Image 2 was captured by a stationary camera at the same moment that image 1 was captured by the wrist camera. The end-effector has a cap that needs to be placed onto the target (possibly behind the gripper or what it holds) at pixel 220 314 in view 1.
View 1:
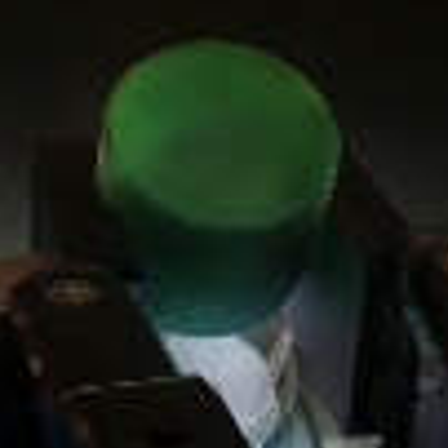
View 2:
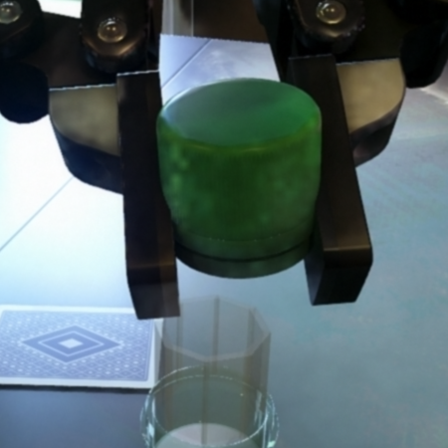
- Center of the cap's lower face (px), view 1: (197, 245)
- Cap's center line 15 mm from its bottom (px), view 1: (214, 171)
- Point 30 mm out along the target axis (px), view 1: (242, 206)
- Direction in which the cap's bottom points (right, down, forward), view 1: [-0.02, 0.56, 0.83]
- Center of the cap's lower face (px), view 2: (241, 232)
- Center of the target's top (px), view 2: (212, 325)
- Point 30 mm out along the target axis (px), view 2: (216, 172)
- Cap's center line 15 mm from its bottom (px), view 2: (238, 154)
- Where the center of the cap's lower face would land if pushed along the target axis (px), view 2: (236, 328)
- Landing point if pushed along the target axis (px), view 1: (186, 311)

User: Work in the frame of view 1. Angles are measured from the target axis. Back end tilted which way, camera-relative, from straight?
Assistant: Away from the camera.

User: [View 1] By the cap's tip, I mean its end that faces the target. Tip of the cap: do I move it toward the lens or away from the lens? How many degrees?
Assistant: Away from the lens, 7°

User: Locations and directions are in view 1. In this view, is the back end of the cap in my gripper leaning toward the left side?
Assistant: No

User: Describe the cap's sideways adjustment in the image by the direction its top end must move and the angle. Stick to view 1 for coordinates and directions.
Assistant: Left, 2°

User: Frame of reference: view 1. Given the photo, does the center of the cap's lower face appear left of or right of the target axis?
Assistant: Left

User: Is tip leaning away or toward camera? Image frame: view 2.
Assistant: away

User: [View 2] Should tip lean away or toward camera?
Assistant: toward
